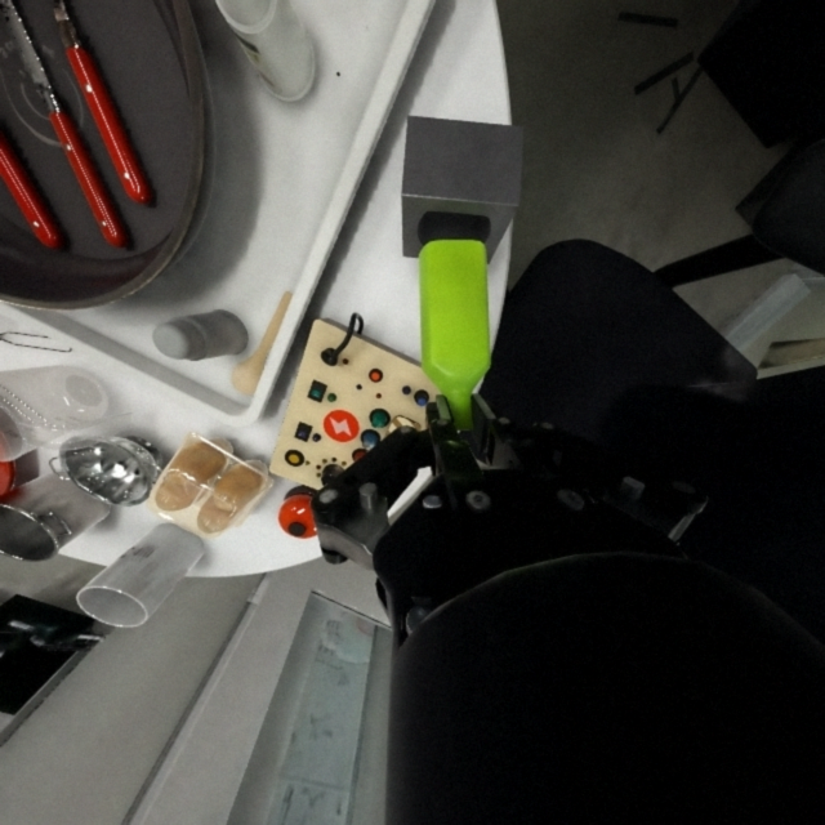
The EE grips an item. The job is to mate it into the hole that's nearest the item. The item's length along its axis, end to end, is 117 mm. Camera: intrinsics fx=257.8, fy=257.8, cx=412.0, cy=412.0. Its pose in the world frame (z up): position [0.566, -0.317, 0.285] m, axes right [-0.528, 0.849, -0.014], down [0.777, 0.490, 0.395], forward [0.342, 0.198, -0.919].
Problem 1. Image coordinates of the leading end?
(451, 255)
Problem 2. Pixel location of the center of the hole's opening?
(453, 232)
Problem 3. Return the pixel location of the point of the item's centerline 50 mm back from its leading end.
(454, 328)
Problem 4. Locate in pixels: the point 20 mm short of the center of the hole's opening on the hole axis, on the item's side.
(451, 261)
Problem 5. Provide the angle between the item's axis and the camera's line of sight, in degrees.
54°
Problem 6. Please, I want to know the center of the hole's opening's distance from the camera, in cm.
21.4 cm
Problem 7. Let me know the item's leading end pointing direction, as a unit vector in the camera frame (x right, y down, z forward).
[-0.02, -1.00, 0.08]
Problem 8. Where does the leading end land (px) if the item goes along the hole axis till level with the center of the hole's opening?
(453, 232)
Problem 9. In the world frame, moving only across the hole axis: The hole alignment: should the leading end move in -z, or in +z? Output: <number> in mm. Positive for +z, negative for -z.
-0.2
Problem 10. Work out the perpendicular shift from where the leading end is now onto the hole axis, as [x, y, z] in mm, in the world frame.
[0.1, 0.1, -0.2]
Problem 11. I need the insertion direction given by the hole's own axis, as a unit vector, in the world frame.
[-0.79, -0.41, -0.45]
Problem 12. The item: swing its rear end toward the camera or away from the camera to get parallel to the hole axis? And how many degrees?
away, 1°
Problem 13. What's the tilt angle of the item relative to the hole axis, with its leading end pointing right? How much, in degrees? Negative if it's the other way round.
-6
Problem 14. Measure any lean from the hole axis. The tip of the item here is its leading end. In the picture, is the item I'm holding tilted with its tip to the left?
Yes
